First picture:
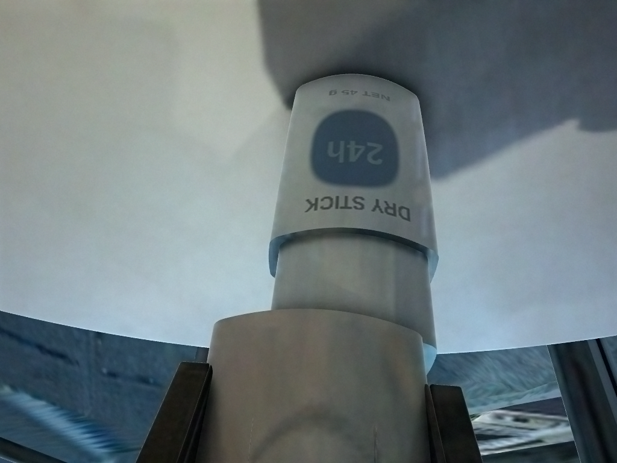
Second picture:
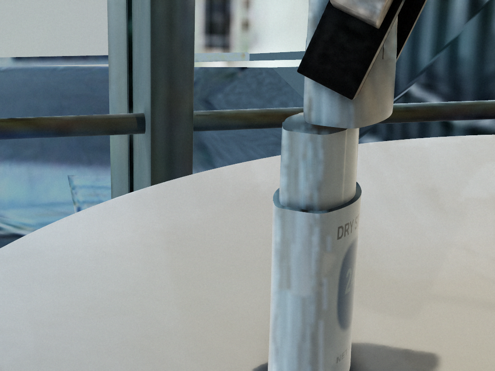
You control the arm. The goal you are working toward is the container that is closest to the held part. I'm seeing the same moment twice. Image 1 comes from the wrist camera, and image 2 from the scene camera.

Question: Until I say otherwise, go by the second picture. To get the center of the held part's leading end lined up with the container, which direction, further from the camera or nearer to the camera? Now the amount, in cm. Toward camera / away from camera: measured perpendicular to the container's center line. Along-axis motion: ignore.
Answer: Nearer, 0.55 cm
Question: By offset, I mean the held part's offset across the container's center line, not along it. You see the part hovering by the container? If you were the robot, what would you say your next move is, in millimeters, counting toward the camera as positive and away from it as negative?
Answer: +5.5 mm
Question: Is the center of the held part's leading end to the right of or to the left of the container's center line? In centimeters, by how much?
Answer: Right, 0.94 cm
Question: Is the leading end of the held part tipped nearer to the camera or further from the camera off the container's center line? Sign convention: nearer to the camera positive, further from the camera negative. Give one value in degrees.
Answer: -1.2
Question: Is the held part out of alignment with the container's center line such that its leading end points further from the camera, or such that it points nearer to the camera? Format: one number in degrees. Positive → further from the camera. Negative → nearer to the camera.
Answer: 1.2
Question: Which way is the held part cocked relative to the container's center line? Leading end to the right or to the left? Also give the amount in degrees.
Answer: 0.0°
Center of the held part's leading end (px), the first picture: (316, 346)
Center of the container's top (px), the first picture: (349, 356)
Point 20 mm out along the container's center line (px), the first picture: (346, 443)
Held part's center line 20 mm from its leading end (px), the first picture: (311, 437)
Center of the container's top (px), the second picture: (321, 120)
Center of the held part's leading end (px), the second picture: (348, 112)
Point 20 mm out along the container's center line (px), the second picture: (324, 65)
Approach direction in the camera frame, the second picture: [-0.02, 0.95, 0.30]
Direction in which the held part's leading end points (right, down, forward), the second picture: [-0.02, 0.95, 0.32]
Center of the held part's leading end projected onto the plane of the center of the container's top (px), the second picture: (348, 118)
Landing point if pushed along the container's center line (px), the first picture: (317, 337)
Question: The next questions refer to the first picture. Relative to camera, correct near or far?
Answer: Far
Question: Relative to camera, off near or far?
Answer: Near
